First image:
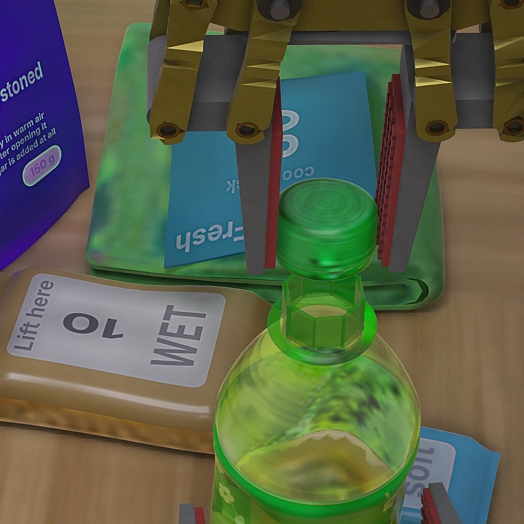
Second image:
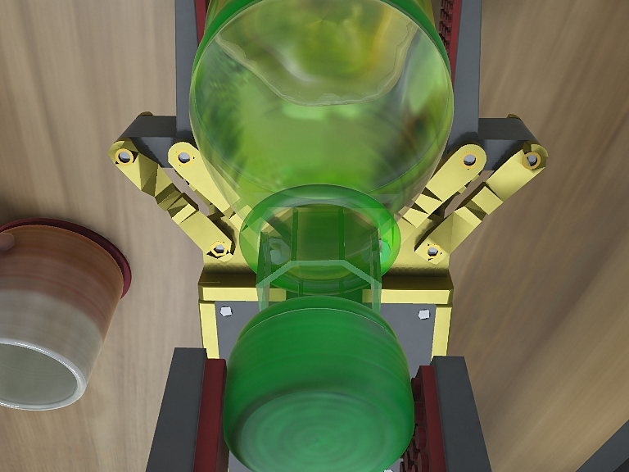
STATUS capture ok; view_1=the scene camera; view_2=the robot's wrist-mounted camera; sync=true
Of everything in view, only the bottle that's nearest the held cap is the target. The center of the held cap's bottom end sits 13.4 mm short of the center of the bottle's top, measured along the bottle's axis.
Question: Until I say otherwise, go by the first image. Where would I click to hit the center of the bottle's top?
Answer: (323, 290)

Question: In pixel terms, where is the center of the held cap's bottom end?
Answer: (323, 252)

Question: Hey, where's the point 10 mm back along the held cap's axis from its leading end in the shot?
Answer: (324, 223)

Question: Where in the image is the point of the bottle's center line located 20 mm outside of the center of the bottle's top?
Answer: (326, 241)

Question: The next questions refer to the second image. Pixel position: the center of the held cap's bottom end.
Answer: (317, 355)

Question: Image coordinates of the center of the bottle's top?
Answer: (319, 300)

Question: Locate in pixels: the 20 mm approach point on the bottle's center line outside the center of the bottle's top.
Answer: (318, 397)

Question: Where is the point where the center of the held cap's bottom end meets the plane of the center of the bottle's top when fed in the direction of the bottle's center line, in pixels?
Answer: (317, 293)

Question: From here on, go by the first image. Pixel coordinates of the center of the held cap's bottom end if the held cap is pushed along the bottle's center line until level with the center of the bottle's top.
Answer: (322, 285)

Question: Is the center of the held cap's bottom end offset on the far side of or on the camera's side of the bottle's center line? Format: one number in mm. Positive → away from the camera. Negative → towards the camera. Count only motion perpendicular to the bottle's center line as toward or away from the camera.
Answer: +2.2

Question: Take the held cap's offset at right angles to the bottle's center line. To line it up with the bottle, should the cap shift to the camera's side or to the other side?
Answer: the camera's side

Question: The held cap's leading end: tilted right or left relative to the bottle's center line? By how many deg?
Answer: 0 degrees

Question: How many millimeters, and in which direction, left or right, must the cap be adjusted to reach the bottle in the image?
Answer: 0.6 mm, right

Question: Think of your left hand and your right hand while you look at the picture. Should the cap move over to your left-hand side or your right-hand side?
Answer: It should move over to the right-hand side.

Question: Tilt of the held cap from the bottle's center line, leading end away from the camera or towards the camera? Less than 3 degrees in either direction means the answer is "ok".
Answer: Towards

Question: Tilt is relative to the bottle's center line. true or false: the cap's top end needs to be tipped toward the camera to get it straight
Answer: true

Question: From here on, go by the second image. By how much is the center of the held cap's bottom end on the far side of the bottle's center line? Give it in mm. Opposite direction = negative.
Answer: -2.2

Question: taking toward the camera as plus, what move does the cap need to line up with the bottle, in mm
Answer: -2.2 mm
